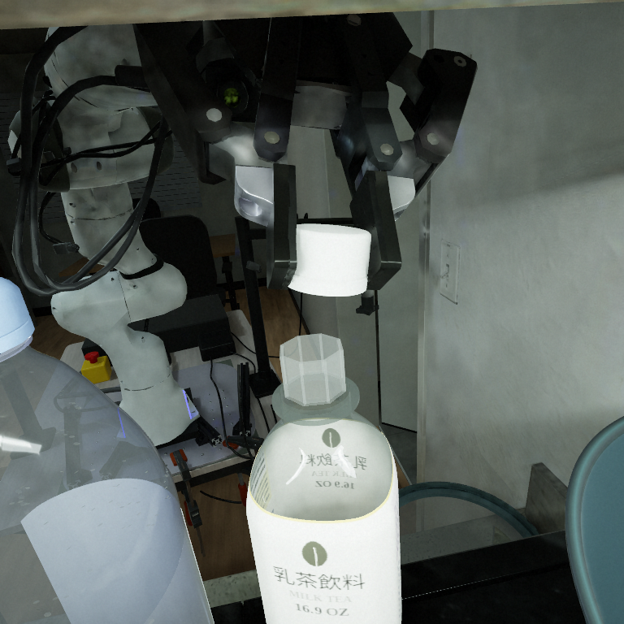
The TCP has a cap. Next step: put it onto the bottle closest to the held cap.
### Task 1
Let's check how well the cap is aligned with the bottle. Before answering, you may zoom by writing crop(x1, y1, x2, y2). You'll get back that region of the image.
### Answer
crop(240, 150, 490, 400)
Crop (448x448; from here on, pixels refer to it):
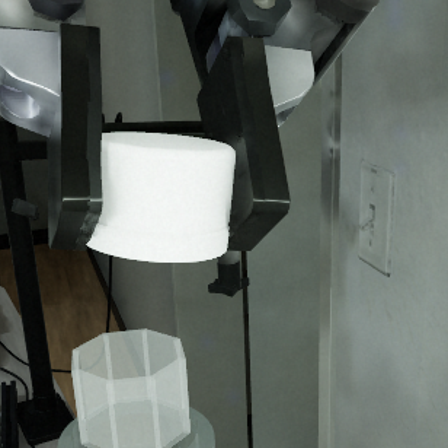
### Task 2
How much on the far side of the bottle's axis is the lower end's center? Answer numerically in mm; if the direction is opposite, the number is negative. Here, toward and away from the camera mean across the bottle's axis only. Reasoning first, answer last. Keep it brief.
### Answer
Lower end at [153, 242], bottle at [127, 353]
Gap along the axis ≈ 20.2 mm
Pushed straight on, it lands at [160, 333]
Its miss has a component of 17.5 px away from the camera
Scale that way ≈ 2.2 px/mm
Offset = 17.5 / 2.2 = 8.0 mm
Answer: 8.0
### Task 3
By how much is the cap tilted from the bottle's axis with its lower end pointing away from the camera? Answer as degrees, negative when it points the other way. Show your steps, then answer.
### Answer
If it were straight, the cap would be seen about 71° from end-on
It's seen about 76° from end-on
Its upper end leans 76 - 71 = 5° away from the camera, so its lower end points toward the camera
Answer: -5
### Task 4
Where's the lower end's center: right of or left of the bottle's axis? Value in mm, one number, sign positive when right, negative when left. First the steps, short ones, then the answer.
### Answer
Lower end at [153, 242], bottle at [127, 353]
Gap along the axis ≈ 20.2 mm
Pushed straight on, it lands at [160, 333]
Its miss has a component of 34.9 px right
Scale that way ≈ 4.88 px/mm
Offset = 34.9 / 4.88 = 7.2 mm
Answer: 7.2
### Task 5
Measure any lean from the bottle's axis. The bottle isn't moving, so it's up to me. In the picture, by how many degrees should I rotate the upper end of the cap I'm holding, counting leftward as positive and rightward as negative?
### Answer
9°
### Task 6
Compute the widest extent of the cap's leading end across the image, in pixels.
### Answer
147 px
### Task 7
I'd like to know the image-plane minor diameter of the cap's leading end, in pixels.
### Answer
37 px
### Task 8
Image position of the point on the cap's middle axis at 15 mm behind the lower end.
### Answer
[159, 166]
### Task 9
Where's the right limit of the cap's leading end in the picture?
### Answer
[226, 247]
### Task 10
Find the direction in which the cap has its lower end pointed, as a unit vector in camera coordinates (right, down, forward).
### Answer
[-0.07, 0.95, 0.31]
